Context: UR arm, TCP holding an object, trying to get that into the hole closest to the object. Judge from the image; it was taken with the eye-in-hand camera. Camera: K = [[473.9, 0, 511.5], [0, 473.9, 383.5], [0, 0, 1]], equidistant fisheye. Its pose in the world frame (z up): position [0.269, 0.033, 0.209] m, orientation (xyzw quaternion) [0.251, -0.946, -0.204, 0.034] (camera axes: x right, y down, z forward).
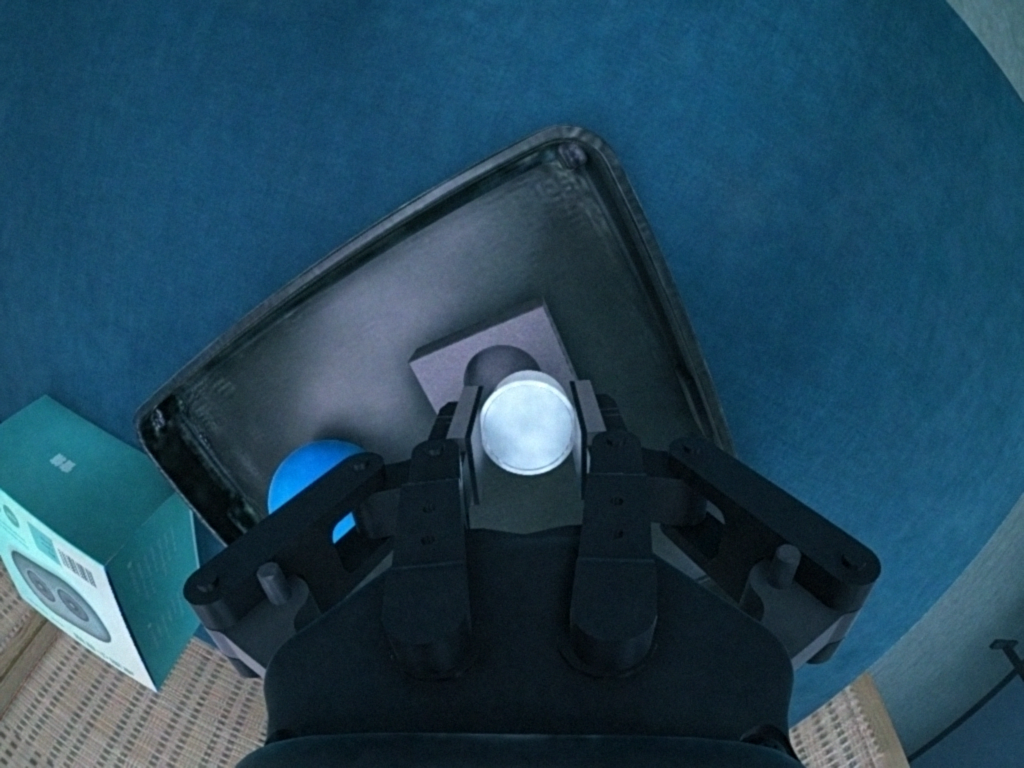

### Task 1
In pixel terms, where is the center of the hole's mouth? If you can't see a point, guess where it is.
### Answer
(502, 382)

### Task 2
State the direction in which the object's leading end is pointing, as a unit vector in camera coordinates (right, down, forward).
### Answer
[0.05, -0.20, 0.98]

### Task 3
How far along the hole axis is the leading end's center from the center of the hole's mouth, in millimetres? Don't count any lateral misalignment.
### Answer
39.8 mm

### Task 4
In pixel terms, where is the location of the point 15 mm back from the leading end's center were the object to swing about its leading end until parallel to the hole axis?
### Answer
(528, 430)

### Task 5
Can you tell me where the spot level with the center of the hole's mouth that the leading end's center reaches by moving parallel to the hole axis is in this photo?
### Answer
(529, 366)

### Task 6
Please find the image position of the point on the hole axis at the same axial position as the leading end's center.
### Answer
(496, 427)

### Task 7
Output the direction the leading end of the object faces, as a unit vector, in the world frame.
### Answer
[-0.12, 0.18, -0.98]

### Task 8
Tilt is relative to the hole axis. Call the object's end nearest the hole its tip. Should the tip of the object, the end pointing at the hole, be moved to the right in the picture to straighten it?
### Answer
No

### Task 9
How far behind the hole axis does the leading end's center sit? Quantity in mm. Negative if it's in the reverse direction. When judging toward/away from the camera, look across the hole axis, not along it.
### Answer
-8.3

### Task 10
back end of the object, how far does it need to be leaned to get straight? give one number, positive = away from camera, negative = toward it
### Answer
+12°

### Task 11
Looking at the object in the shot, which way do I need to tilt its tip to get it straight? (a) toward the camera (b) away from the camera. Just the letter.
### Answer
a

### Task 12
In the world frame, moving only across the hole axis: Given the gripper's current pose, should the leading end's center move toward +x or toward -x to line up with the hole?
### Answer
+x

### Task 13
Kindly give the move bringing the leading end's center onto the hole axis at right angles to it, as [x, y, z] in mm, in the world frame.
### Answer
[6.3, 12.1, 0.0]

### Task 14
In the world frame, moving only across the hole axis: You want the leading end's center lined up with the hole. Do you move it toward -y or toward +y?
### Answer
+y
